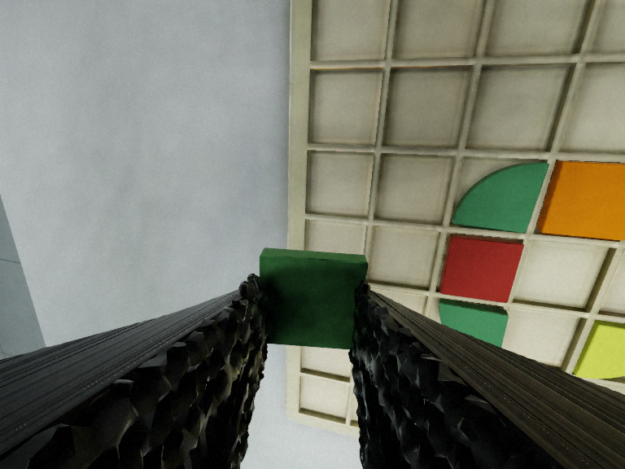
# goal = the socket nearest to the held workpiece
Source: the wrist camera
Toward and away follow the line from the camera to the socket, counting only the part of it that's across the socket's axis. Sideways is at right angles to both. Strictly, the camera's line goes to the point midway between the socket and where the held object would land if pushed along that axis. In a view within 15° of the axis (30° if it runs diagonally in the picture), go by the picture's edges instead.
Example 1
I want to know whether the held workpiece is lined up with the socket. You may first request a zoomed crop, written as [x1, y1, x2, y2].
[250, 120, 490, 360]
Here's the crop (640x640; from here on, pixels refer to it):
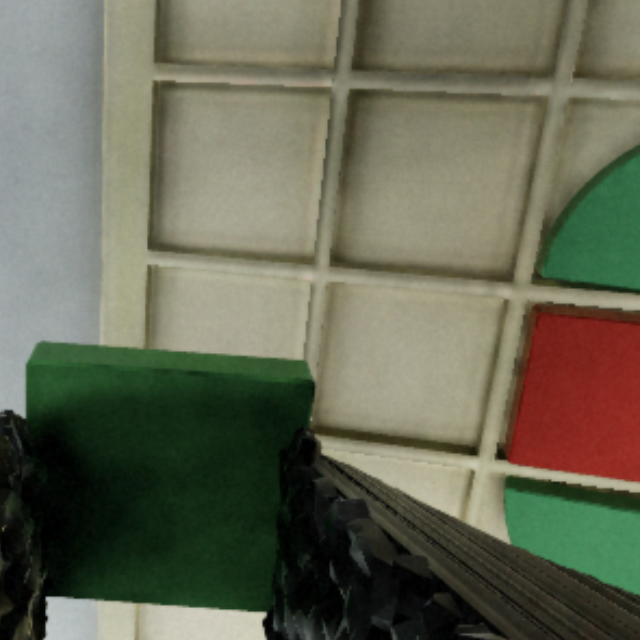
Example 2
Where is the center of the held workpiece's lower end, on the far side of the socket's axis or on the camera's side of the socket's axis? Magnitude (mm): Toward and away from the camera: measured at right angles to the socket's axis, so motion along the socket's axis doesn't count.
camera's side, 9 mm
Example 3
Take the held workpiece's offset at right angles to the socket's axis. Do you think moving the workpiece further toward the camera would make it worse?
Yes
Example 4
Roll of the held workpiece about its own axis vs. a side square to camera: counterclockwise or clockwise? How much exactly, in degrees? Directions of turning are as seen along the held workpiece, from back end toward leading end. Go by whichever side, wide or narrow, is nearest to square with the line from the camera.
clockwise, 0.1 deg
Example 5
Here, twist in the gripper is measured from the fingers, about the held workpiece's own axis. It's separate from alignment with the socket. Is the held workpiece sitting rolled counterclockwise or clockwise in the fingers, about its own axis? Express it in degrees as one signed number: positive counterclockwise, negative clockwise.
-1.7
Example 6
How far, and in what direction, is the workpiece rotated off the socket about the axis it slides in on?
1.8 degrees clockwise
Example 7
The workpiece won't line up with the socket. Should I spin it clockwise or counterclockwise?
Spin it 1.8° counterclockwise.
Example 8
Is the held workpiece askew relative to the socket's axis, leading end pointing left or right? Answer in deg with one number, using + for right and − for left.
-11.4
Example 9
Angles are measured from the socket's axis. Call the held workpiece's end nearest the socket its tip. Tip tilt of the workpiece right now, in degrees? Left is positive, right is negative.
+11.4°
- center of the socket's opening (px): [222, 349]
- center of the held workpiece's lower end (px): [163, 468]
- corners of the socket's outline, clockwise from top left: [145, 262], [312, 279], [296, 433], [141, 411]
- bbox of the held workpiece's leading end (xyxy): [33, 339, 309, 584]
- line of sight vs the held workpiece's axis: 31.8 deg
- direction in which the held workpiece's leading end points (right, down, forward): [0.03, -0.34, 0.94]
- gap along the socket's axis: 55 mm
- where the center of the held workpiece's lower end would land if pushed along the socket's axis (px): [243, 301]
